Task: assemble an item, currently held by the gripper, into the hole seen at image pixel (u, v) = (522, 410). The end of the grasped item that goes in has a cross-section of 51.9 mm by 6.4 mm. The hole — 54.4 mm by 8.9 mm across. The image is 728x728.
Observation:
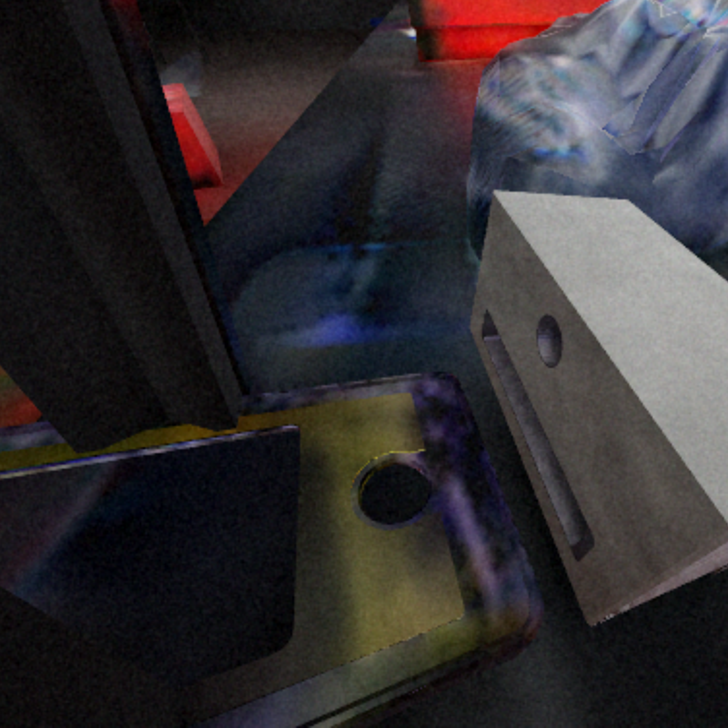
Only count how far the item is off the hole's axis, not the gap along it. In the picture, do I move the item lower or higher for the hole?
Move it higher in the picture.
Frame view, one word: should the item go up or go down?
up
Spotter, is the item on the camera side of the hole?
Yes
